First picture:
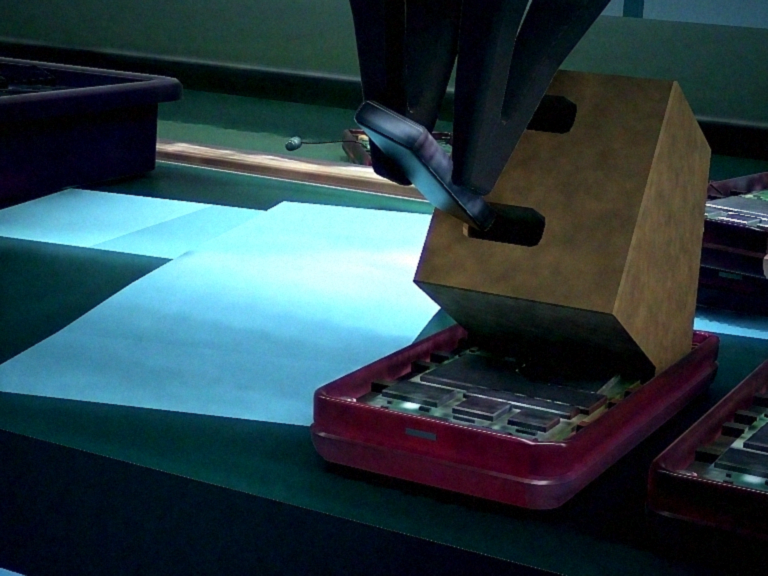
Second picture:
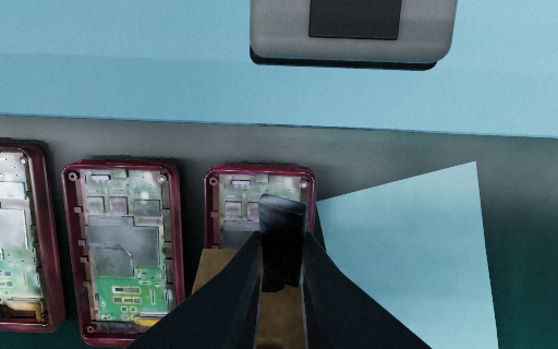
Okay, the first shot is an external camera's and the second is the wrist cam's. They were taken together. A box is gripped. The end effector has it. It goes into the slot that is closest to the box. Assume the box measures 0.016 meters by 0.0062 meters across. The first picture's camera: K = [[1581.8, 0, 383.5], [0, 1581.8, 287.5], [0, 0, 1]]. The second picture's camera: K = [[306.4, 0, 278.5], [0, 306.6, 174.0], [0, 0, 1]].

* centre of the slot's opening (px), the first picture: x=504, y=223
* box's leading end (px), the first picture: x=464, y=209
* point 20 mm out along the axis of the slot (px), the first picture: x=473, y=187
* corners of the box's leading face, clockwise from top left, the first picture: x=443, y=184, x=500, y=214, x=487, y=235, x=429, y=204
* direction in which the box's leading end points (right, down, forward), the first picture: [0.37, 0.32, 0.87]
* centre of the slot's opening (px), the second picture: x=263, y=282
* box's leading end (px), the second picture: x=282, y=278
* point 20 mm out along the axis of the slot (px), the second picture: x=262, y=255
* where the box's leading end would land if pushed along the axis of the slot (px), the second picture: x=282, y=283
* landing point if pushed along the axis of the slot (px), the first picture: x=471, y=216

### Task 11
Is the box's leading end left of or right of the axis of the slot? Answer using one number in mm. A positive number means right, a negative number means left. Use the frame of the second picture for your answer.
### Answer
8.0

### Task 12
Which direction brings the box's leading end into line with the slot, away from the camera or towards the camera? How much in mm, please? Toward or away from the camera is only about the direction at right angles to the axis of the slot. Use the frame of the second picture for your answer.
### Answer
0.8 mm away

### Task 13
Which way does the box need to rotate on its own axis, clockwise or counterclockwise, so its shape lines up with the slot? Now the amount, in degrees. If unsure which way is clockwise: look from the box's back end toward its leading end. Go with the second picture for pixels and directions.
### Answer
18.1 deg counterclockwise

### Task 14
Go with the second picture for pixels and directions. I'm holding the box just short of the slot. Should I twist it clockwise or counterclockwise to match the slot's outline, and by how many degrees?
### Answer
Counterclockwise, 18.1 degrees.

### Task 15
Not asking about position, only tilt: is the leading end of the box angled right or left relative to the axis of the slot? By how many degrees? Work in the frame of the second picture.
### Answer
0.9 deg right

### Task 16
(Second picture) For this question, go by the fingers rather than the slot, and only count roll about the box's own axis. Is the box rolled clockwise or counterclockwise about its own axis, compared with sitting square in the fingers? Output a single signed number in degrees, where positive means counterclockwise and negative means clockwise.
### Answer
-18.9

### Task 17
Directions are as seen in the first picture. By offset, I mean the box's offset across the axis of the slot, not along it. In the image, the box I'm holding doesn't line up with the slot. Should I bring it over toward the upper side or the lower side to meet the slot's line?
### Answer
lower

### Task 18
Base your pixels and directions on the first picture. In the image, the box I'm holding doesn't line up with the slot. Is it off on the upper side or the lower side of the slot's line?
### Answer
upper
